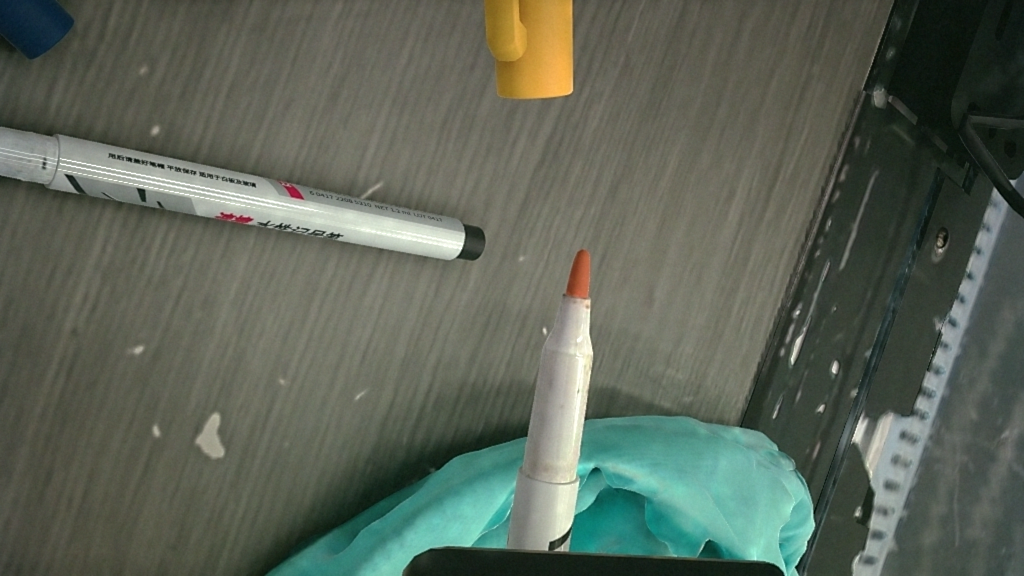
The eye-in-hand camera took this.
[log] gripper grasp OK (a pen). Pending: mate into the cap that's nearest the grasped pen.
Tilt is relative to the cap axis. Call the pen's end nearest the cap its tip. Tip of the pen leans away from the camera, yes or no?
Yes
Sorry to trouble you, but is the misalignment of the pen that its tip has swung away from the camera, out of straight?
Yes
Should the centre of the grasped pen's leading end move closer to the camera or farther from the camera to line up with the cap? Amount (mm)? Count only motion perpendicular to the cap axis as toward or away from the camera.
Closer, 5 mm
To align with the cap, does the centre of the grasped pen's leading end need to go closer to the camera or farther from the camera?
Closer
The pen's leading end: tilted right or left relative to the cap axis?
Right
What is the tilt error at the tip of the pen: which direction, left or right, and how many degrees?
Right, 10°
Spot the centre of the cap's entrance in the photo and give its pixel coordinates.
(534, 94)
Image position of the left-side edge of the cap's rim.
(502, 95)
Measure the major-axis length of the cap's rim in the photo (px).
64 px
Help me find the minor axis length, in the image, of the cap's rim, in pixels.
7 px
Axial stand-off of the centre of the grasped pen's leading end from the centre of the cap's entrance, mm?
25 mm
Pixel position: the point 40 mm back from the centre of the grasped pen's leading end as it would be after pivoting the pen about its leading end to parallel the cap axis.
(588, 479)
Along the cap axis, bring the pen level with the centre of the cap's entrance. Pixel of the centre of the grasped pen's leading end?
(580, 88)
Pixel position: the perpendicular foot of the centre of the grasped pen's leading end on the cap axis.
(540, 259)
